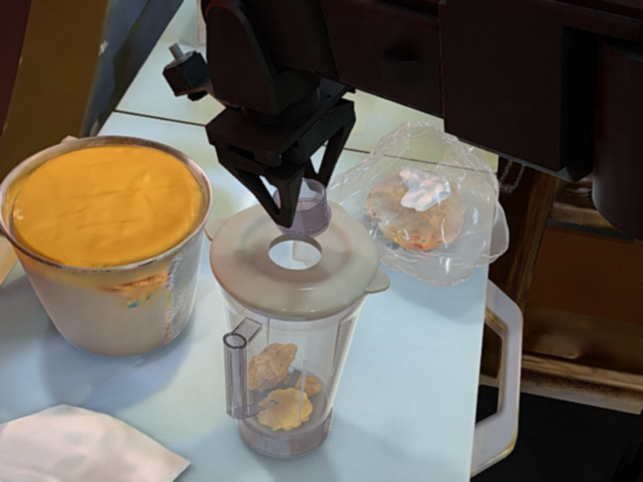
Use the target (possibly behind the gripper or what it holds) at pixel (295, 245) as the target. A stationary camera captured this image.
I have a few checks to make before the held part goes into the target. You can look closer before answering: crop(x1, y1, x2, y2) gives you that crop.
crop(160, 100, 420, 360)
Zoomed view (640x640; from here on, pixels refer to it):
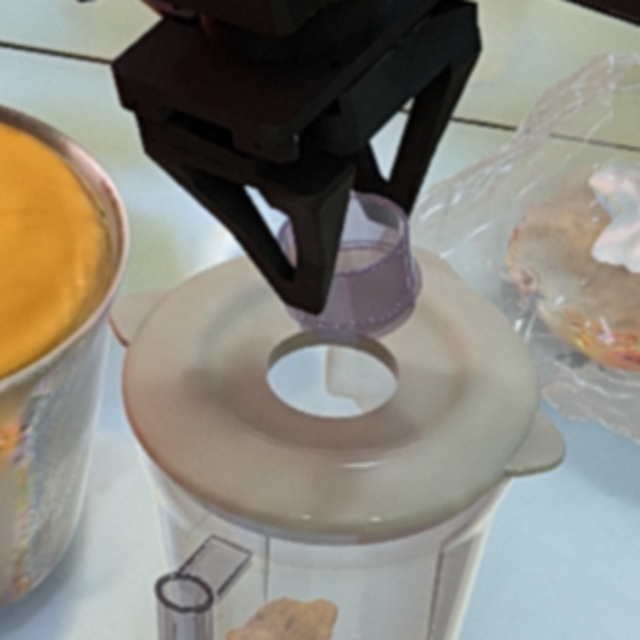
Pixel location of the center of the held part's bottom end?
(355, 305)
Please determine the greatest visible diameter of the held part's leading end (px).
124
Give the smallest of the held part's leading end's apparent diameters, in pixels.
76
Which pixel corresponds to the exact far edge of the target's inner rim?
(340, 270)
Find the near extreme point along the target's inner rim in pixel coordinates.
(326, 452)
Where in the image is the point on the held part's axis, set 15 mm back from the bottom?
(348, 268)
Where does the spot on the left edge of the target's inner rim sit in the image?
(195, 347)
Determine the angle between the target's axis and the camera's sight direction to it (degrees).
49
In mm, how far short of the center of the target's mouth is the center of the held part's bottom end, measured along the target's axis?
21.8 mm
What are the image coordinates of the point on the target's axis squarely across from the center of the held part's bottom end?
(337, 306)
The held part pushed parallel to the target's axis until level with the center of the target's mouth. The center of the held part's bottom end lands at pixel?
(351, 355)
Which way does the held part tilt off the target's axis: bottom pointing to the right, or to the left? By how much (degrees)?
11° right
